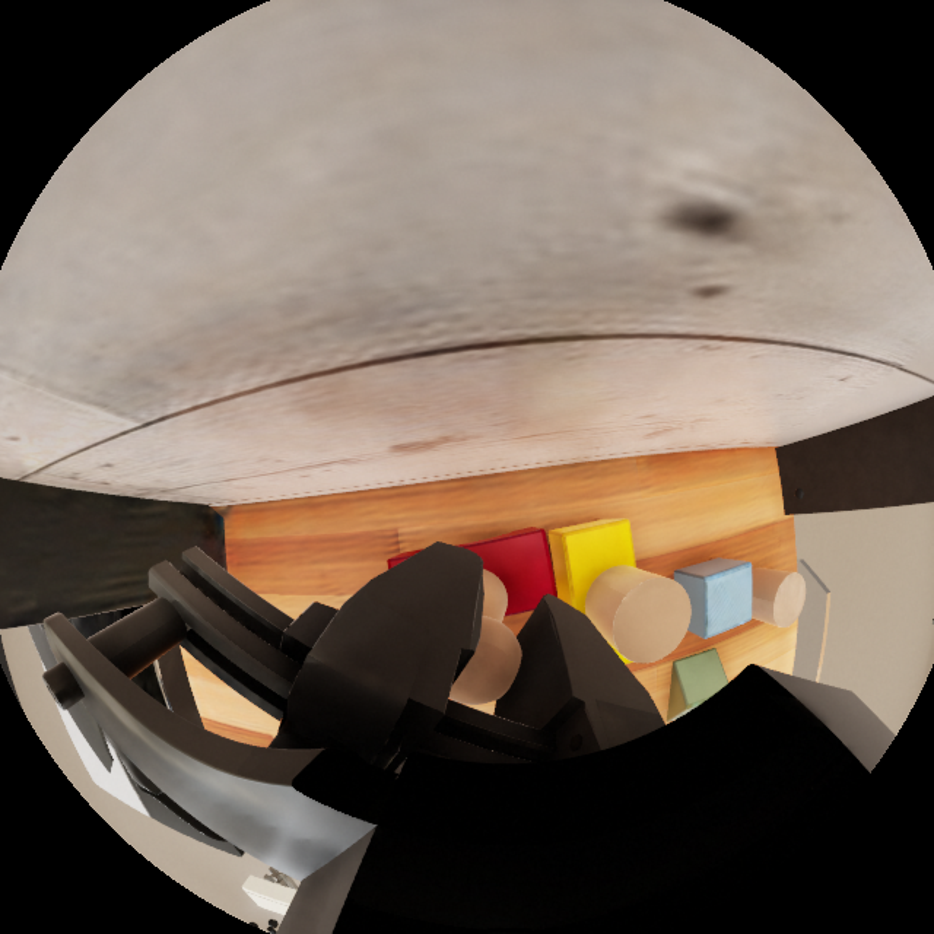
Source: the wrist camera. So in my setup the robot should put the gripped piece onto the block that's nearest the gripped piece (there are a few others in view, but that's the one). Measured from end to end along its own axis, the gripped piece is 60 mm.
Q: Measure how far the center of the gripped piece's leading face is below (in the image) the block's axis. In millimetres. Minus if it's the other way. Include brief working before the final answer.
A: Leading end at (473, 600), block at (472, 584)
Gap along the axis ≈ 5.4 mm
Pushed straight on, it lands at (473, 597)
Its miss has a component of 12.6 px toward the bottom of the picture
Scale that way ≈ 2.62 px/mm
Offset = 12.6 / 2.62 = 4.8 mm
Answer: 4.8
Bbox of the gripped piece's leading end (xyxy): [438, 567, 507, 632]
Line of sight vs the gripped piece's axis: 15 deg
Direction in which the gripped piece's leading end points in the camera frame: [0.01, 0.12, 0.99]
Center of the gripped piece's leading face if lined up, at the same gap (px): (472, 587)
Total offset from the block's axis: 4.8 mm
